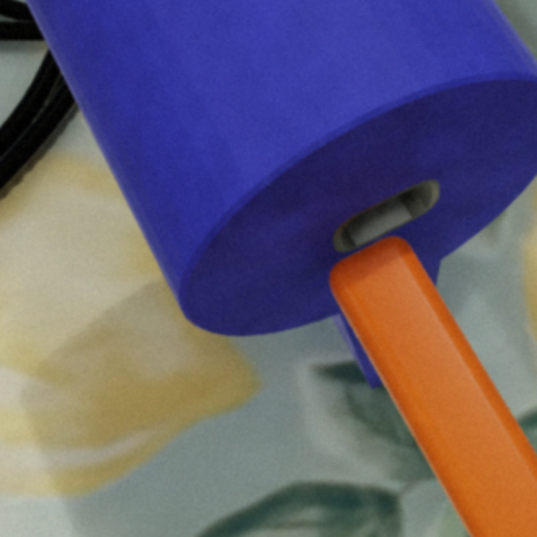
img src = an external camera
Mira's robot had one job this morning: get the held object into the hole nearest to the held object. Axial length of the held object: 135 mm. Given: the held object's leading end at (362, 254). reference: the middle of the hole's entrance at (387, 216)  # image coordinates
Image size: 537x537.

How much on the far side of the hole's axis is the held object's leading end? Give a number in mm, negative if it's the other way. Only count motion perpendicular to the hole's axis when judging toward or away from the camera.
-0.8
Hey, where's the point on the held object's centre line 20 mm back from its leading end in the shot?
(441, 388)
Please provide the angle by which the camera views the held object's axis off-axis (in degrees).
69
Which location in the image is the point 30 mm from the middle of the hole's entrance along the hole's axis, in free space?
(508, 416)
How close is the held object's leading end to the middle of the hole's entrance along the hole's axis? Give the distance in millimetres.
3.0 mm
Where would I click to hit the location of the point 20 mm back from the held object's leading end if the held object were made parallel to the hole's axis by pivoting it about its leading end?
(441, 388)
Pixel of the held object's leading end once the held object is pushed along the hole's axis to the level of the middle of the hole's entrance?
(351, 234)
